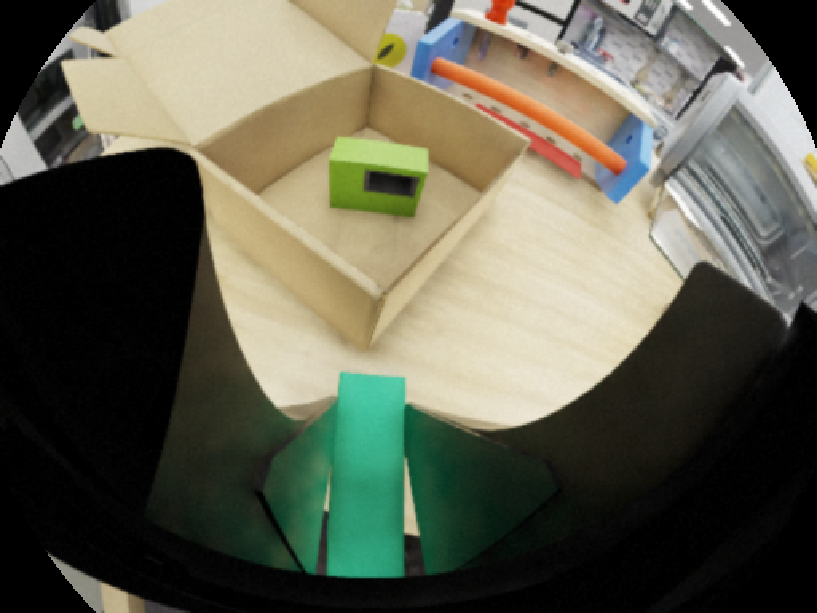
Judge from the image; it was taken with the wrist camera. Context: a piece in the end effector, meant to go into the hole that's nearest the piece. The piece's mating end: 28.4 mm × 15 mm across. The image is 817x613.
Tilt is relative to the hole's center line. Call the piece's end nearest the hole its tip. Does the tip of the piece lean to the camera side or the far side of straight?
It leans to the far side, by 10°.
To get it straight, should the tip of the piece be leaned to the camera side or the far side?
Lean it 10° to the camera side.
